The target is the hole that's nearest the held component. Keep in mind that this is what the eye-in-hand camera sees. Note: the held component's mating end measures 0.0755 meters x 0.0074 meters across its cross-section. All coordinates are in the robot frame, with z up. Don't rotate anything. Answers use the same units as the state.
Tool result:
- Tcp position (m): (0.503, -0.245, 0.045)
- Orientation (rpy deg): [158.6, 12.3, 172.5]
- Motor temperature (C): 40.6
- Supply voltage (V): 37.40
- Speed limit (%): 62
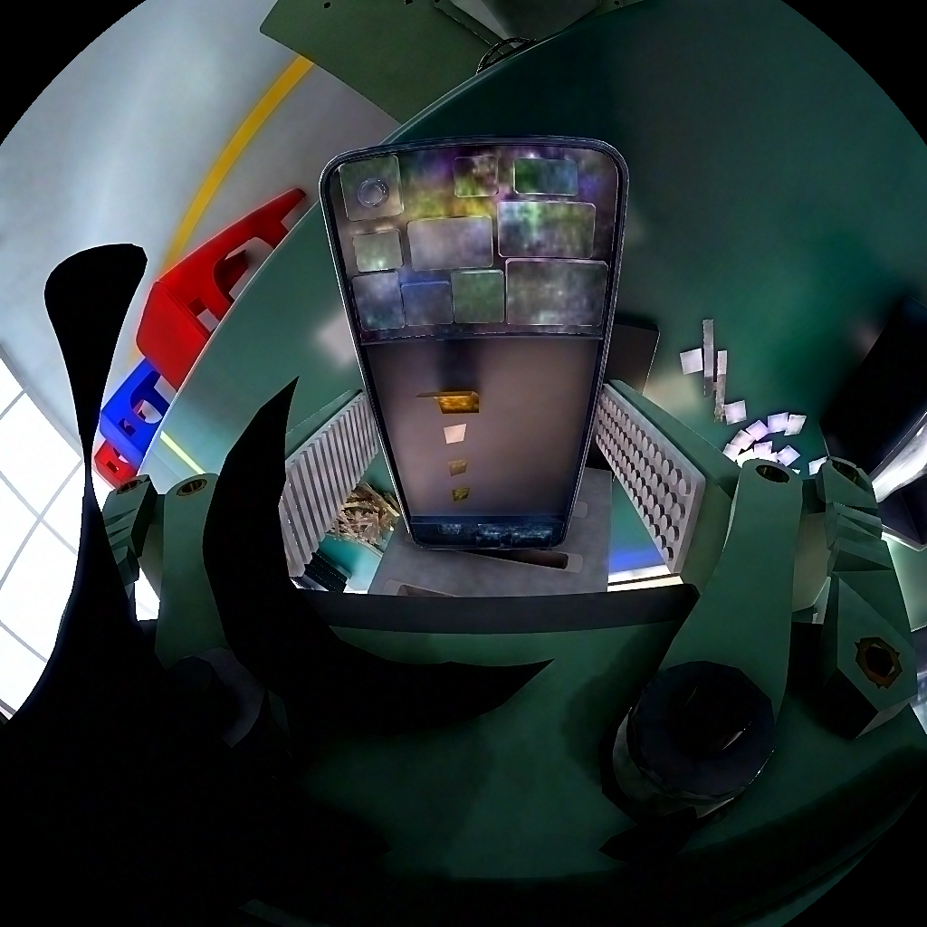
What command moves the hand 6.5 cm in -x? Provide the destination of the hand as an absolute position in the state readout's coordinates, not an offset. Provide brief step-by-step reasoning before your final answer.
Now at (0.503, -0.245, 0.045)
Move by (-0.065, 0.000, 0.000)
x: 0.503 - 0.065 = 0.438
y: -0.245 + 0.000 = -0.245
z: 0.045 + 0.000 = 0.045
Answer: (0.438, -0.245, 0.045)
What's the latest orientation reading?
[158.6, 12.3, 172.5]
